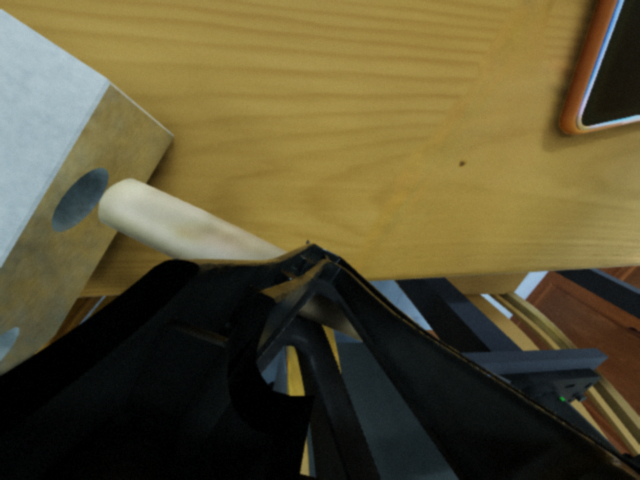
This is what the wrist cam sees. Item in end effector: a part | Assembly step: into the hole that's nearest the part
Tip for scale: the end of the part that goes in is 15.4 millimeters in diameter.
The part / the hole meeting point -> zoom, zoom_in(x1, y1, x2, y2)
zoom_in(10, 30, 290, 310)
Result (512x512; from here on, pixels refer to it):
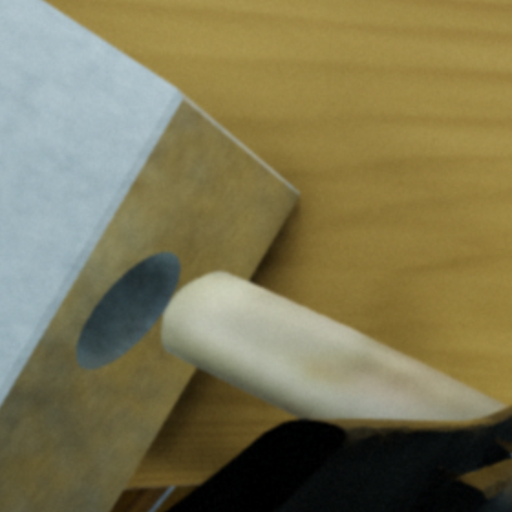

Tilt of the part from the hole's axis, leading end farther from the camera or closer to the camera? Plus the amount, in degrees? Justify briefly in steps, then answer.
If it were straight, the part would be seen about 75° from end-on
It's seen about 63° from end-on
Its tail end leans 75 - 63 = 12° closer to the camera, so its leading end points farther from the camera
Answer: 12° farther

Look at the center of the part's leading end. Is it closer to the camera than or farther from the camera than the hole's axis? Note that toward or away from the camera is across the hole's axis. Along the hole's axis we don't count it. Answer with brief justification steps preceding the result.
Leading end at [187, 306], hole at [133, 310]
Gap along the axis ≈ 5.2 mm
Pushed straight in, it lands at [143, 286]
Its miss has a component of 6.7 px closer to the camera
Scale that way ≈ 3.15 px/mm
Offset = 6.7 / 3.15 = 2.1 mm
Answer: closer

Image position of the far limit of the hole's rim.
[157, 319]

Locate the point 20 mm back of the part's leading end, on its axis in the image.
[327, 372]

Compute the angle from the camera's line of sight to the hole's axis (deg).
72
